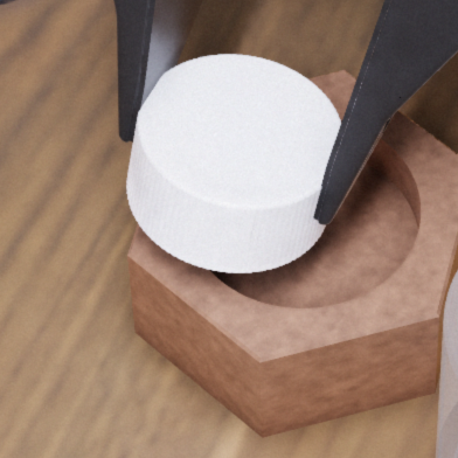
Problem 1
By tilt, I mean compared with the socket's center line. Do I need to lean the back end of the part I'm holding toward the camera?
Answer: Yes.

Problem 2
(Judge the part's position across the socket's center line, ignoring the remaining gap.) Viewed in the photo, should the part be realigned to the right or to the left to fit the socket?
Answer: Right

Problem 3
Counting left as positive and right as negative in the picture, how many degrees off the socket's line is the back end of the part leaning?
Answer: -9°

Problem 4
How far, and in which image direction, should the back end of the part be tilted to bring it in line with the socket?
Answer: 9° to the left
